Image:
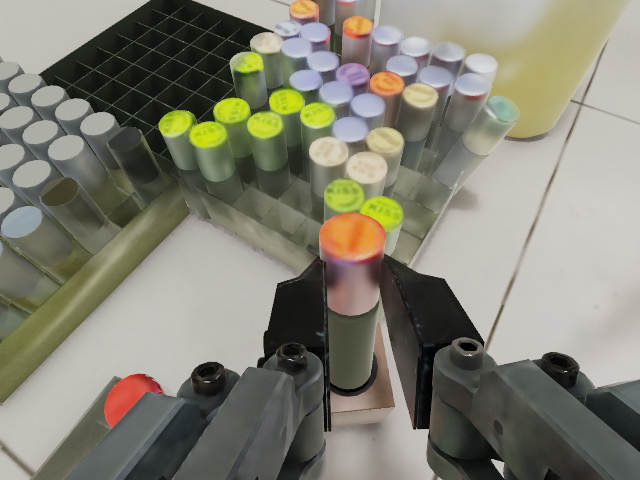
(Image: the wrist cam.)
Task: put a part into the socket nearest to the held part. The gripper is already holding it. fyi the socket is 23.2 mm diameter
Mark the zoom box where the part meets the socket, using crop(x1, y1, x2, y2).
crop(230, 250, 460, 480)
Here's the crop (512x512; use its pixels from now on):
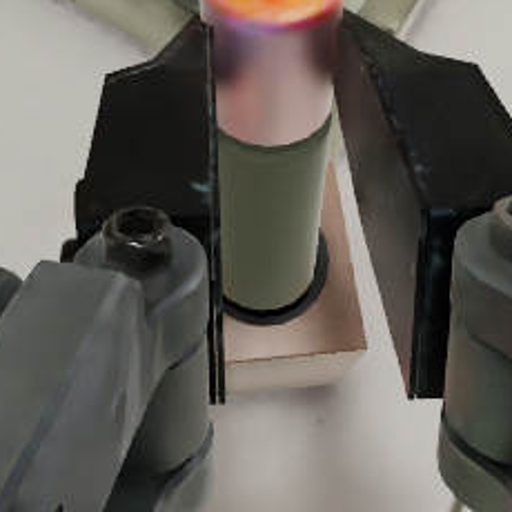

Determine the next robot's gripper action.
Tilt the part's top 15° down in the image, pivoting on its bottom. Shift the part 3.8 mm up in the image. Then slide it straight in.

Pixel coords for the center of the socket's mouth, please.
(262, 256)

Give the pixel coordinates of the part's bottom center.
(261, 265)

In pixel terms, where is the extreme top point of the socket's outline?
(260, 198)

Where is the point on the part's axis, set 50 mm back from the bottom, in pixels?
(267, 96)

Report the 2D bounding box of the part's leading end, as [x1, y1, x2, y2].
[210, 220, 312, 313]

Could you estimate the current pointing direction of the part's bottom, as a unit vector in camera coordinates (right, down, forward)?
[0.03, 0.73, 0.69]

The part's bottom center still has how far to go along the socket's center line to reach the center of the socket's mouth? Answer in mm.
Can't tell exactly when looking along the axis: roughly 3 to 23 mm. A side view would help.

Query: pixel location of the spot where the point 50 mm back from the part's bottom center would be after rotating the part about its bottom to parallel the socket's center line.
(280, 177)

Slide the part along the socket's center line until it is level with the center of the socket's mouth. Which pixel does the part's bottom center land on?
(259, 275)
